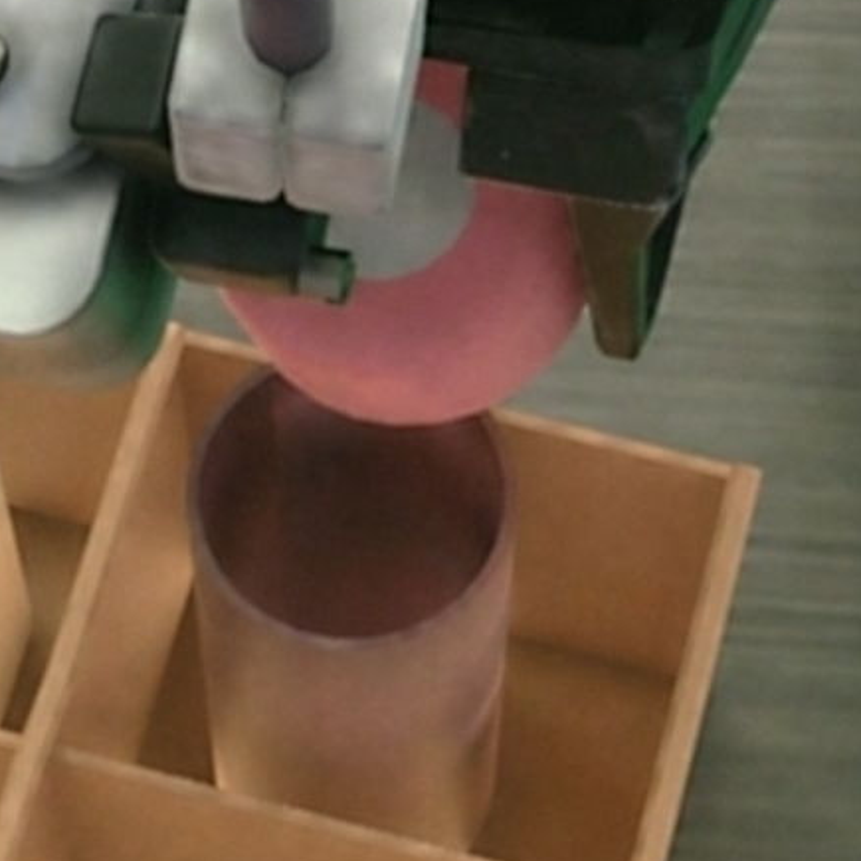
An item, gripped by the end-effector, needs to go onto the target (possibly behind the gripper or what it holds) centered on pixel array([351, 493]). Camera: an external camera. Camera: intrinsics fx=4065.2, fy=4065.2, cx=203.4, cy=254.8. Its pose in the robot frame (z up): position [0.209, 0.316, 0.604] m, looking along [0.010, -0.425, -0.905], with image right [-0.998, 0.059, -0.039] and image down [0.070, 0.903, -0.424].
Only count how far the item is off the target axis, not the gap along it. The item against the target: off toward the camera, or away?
away
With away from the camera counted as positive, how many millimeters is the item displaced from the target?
19.8 mm
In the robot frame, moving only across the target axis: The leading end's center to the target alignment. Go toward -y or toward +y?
+y
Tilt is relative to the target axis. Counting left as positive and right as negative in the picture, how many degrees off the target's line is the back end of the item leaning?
9°
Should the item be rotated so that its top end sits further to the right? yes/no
yes
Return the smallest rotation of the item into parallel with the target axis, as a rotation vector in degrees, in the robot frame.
[9, -10, 0]
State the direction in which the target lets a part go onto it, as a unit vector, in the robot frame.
[0.00, 0.00, -1.00]
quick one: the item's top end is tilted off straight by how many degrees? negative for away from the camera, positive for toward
+10°
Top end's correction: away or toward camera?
away
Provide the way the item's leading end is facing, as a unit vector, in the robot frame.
[-0.17, -0.16, -0.97]
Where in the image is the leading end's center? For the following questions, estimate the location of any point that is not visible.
[413, 243]
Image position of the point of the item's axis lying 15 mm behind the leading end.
[394, 210]
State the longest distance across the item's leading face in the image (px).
370 px
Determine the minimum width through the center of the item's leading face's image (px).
350 px
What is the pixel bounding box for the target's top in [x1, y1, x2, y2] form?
[184, 341, 518, 651]
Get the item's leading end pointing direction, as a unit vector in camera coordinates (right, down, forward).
[0.20, 0.26, 0.95]
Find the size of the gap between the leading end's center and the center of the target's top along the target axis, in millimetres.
31.1 mm
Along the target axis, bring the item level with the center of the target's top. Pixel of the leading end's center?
[411, 348]
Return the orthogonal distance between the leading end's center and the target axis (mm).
21.2 mm
